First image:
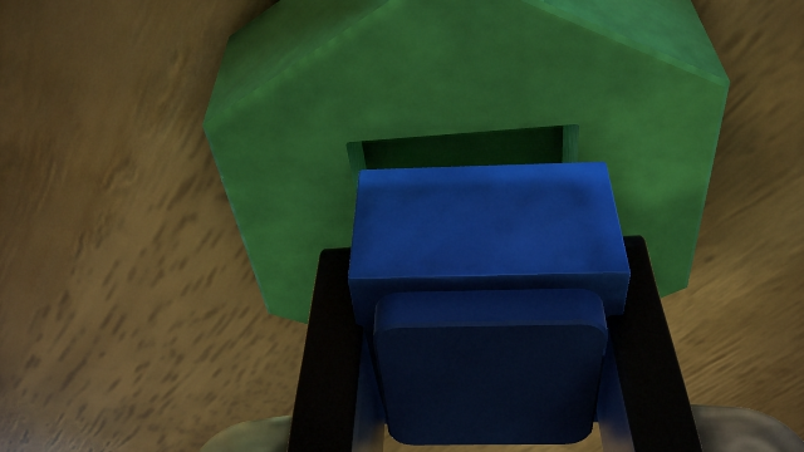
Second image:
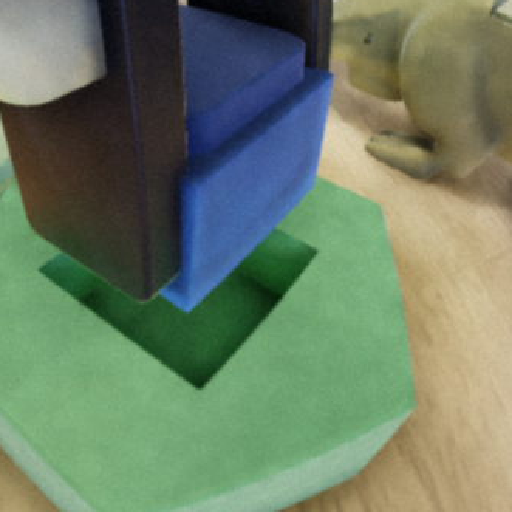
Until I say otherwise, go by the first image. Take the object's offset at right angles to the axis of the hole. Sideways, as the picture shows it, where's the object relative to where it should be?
Too far right

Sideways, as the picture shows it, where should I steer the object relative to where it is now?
Further left

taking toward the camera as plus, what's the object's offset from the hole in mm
+3.7 mm

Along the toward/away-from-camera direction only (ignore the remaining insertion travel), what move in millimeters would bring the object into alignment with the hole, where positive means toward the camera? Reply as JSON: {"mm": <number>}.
{"mm": -3.7}

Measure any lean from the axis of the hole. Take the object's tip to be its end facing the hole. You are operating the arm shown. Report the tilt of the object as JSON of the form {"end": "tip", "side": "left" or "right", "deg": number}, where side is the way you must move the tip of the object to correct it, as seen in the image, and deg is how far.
{"end": "tip", "side": "left", "deg": 2}

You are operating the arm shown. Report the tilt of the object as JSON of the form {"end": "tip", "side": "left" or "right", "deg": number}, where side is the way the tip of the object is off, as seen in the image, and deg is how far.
{"end": "tip", "side": "right", "deg": 2}

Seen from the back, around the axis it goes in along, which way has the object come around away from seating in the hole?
Clockwise

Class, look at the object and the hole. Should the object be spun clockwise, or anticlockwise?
anticlockwise

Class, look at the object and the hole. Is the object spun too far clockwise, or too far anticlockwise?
clockwise
